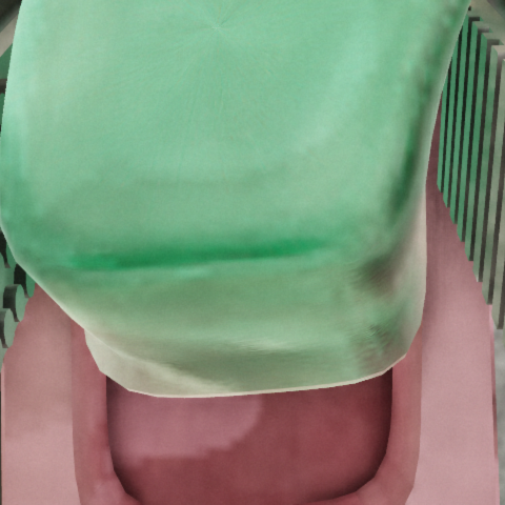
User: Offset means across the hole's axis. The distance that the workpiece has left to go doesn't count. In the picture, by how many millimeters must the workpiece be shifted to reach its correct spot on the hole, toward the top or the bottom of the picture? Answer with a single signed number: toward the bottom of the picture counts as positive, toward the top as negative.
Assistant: +18.1 mm
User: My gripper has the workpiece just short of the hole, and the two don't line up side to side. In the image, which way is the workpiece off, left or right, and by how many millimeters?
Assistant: Right, 0.9 mm
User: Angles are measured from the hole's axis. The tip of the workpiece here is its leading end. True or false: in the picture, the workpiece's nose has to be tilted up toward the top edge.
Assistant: True
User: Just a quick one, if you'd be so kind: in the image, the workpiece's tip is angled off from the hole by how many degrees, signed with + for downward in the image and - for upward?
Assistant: +12.8°
